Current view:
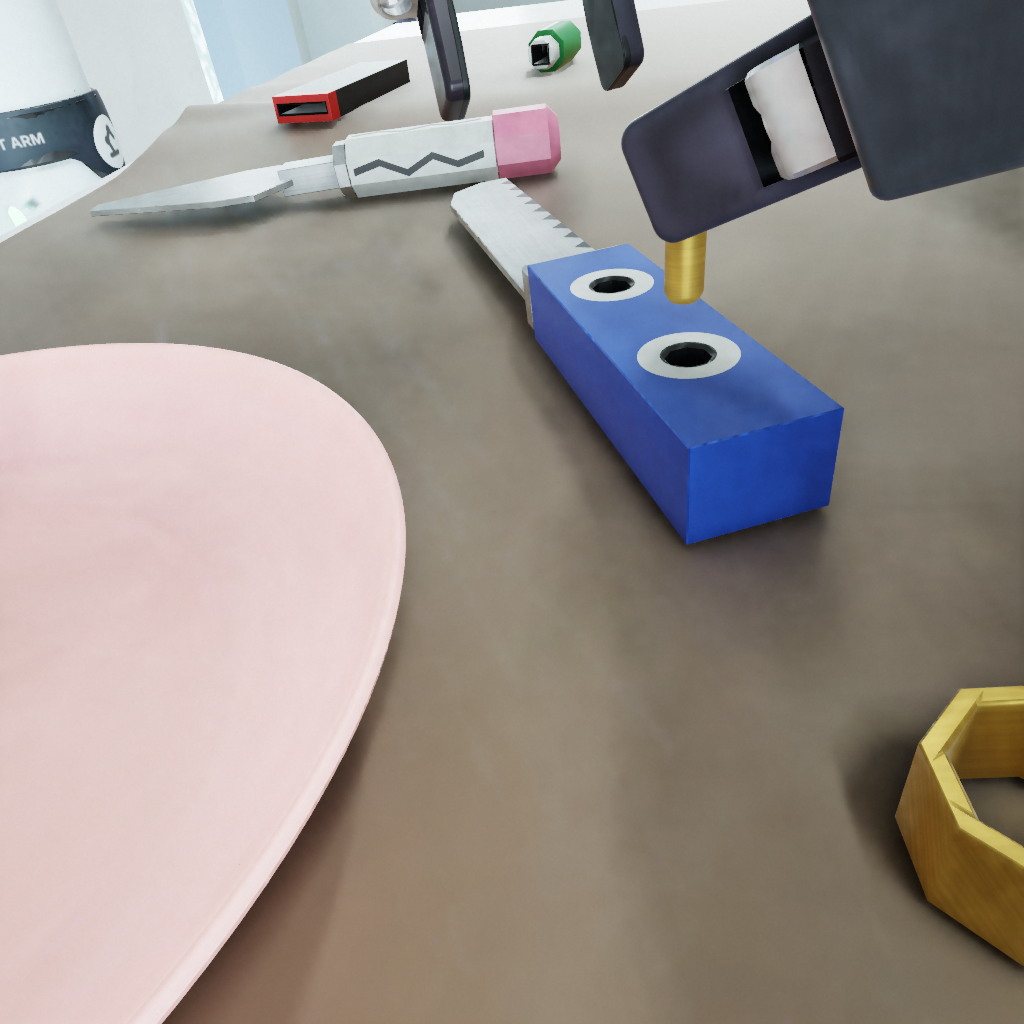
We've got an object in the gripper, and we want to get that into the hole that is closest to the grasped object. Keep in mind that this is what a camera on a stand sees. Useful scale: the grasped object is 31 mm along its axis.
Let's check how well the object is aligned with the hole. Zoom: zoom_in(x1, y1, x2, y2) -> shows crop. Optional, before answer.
zoom_in(600, 200, 810, 410)
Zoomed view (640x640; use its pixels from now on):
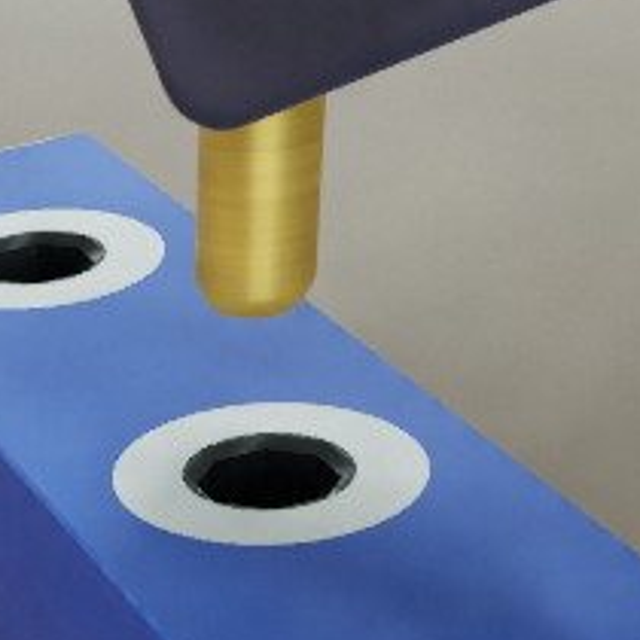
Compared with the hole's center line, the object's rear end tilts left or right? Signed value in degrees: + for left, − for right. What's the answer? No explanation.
-1
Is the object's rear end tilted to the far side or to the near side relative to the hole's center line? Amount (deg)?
0°
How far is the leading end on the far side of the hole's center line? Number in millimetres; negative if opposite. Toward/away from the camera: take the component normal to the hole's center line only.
6.2
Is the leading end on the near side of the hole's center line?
No
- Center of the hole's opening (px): [267, 470]
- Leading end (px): [254, 303]
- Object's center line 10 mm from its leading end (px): [259, 156]
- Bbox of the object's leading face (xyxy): [197, 281, 310, 325]
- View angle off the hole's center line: 63°
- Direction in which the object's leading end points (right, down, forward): [0.10, 0.79, 0.61]
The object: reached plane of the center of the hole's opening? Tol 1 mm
No
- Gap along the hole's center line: 9.4 mm
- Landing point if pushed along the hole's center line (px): [251, 430]
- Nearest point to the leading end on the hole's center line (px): [270, 340]
